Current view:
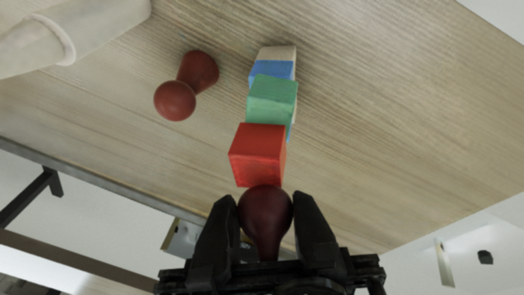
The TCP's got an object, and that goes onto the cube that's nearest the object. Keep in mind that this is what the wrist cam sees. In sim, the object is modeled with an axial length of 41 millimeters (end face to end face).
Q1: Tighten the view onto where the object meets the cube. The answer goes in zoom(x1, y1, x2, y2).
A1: zoom(140, 115, 320, 295)
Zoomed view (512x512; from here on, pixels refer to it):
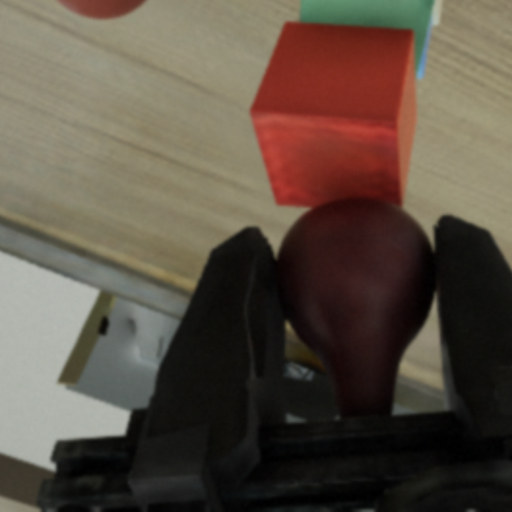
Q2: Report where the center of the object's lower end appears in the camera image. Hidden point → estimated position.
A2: (353, 237)
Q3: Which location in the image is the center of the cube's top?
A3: (328, 168)
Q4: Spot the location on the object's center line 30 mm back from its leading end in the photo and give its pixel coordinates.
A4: (363, 374)
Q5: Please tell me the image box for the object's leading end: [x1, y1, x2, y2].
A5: [284, 194, 422, 274]
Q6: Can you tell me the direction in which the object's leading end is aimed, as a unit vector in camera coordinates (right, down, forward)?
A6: [-0.05, -0.69, 0.72]
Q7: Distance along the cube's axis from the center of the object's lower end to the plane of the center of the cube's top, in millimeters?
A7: 6.1 mm
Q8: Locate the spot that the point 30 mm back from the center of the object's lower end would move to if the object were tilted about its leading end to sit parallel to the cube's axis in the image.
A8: (325, 371)
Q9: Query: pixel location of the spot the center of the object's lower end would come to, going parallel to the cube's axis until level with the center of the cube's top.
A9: (358, 214)
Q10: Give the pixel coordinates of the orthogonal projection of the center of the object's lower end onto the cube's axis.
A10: (322, 190)
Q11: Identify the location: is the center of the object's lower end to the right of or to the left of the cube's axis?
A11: Right
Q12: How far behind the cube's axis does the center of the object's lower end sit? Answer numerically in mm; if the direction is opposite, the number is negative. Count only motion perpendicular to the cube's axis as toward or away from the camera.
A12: 13.2
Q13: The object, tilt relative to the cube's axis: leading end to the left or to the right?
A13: Left
